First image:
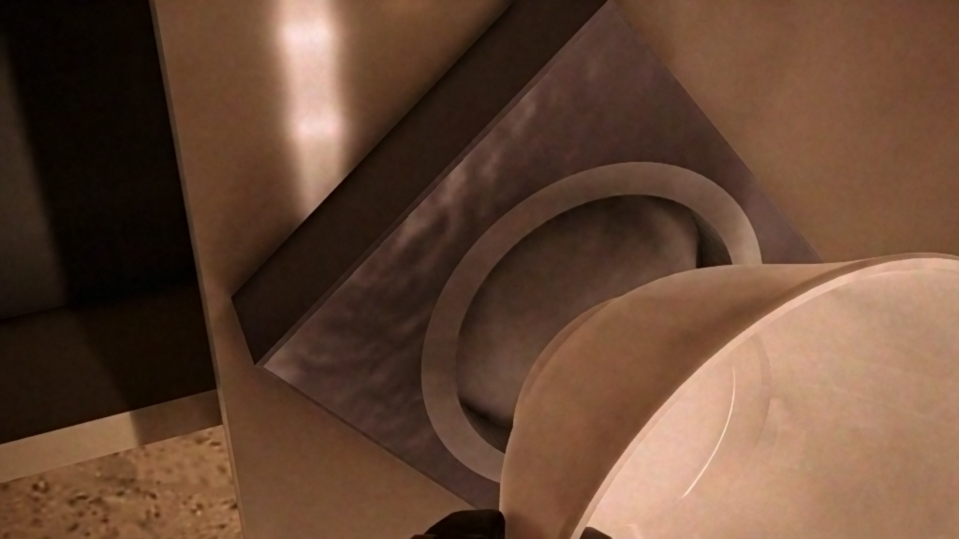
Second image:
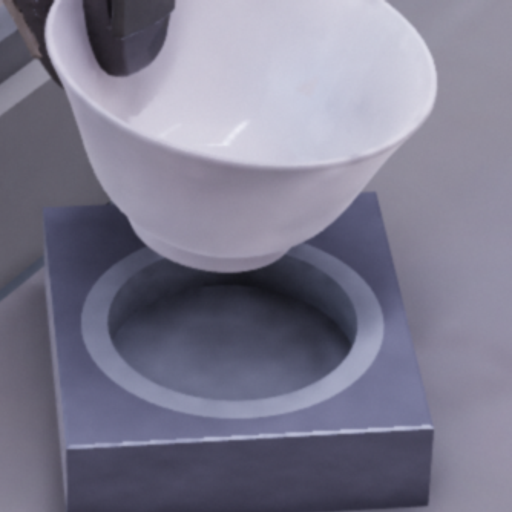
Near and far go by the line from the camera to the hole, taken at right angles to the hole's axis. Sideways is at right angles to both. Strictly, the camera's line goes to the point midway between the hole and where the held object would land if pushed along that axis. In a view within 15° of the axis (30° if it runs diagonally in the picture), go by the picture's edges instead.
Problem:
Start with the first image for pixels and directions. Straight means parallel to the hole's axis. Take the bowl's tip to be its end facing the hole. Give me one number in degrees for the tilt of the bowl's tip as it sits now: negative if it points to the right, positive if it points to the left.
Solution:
+8°

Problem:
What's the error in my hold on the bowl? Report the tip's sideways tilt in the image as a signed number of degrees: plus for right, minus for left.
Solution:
-8°

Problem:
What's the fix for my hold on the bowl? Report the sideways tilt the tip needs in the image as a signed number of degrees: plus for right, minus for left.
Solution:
8°

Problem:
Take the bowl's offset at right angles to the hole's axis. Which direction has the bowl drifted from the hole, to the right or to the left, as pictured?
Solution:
It has drifted to the left.

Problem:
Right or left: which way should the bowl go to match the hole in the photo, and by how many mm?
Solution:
Right, 7.5 mm

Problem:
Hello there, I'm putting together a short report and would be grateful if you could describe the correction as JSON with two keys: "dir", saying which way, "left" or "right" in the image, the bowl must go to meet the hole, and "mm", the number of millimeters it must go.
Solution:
{"dir": "right", "mm": 7.5}

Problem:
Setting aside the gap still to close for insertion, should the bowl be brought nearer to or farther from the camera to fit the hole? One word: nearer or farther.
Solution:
farther
